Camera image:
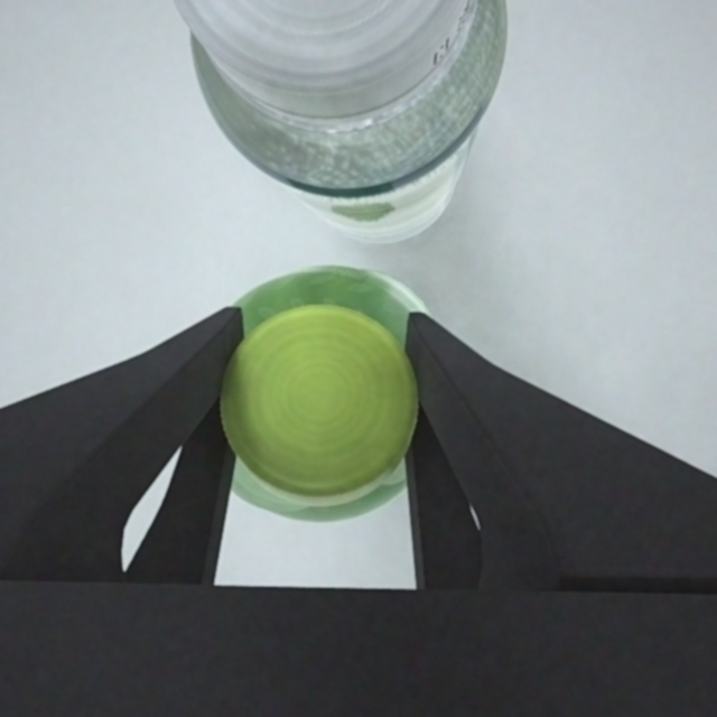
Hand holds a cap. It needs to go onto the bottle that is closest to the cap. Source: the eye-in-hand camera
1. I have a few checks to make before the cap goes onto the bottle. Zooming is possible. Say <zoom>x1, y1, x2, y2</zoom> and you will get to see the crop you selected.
<zoom>80, 240, 450, 610</zoom>
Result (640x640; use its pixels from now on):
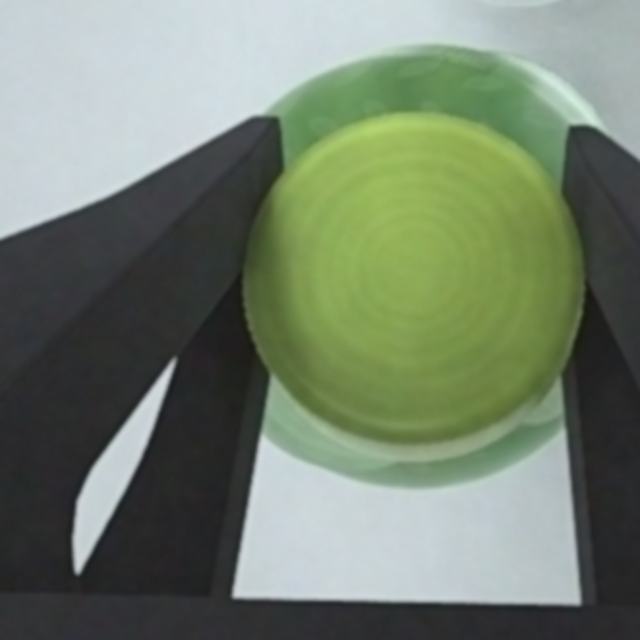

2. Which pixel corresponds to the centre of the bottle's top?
(344, 350)

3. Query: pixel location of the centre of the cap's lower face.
(418, 298)

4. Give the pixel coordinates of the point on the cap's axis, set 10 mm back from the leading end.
(414, 272)

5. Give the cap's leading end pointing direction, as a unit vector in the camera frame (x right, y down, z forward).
[-0.02, 0.30, 0.95]

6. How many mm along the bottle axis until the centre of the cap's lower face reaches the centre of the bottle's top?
7.7 mm

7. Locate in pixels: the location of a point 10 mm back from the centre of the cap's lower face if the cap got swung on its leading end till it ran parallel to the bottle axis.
(402, 321)

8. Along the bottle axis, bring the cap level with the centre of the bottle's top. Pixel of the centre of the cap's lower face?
(428, 284)

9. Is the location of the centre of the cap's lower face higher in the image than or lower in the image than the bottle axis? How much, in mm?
higher, 7.0 mm

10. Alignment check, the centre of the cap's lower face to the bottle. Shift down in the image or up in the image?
down

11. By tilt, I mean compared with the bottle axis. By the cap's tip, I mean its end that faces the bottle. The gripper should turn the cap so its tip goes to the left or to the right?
So the tip goes to the right.

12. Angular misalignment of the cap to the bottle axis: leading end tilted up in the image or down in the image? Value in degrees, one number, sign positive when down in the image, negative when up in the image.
24
